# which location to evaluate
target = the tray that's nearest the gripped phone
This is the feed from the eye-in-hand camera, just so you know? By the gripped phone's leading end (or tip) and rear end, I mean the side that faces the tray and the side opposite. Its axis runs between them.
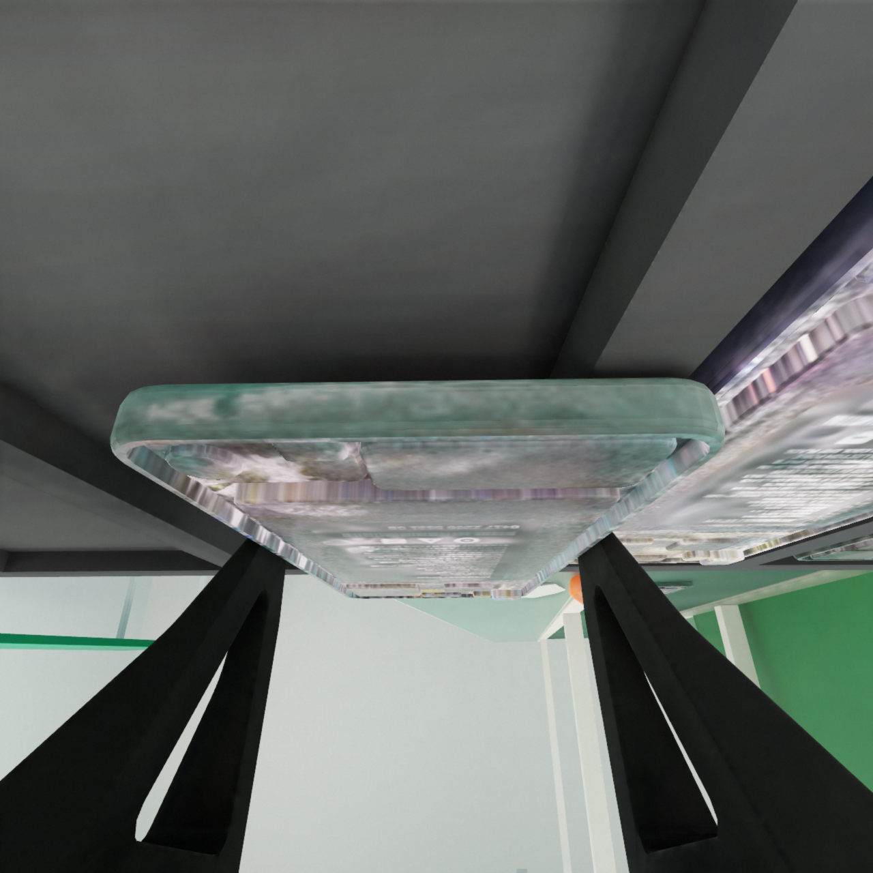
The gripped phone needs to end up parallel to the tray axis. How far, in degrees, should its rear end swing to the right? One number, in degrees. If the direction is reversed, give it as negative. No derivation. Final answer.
0.7
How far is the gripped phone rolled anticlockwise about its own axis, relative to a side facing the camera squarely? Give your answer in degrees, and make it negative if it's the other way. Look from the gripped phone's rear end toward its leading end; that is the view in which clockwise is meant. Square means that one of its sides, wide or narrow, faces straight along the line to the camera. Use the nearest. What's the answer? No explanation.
1.4
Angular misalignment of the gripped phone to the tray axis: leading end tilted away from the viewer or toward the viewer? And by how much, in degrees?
toward, 0.3 degrees
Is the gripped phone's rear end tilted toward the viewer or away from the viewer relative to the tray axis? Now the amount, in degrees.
away, 0.3 degrees
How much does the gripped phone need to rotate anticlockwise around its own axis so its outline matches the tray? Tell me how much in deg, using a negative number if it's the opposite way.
-1.0
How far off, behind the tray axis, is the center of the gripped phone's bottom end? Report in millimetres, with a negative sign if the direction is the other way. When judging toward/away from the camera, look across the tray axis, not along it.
28.3
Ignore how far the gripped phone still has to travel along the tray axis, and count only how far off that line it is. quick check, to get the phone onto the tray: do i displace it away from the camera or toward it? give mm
toward the camera, 28.3 mm
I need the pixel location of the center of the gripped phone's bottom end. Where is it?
(431, 536)
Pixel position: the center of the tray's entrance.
(323, 496)
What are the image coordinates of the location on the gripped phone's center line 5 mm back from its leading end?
(431, 555)
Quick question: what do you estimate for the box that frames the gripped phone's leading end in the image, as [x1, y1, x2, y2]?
[94, 371, 739, 581]
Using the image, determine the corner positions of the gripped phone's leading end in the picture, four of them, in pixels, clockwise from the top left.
(94, 380), (739, 371), (523, 579), (349, 581)
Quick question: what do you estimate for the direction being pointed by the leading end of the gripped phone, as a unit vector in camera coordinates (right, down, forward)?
[-0.01, -0.91, 0.42]
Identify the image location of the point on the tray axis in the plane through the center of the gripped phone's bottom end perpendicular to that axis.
(323, 505)
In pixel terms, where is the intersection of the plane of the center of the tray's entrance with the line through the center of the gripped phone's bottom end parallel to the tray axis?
(431, 529)
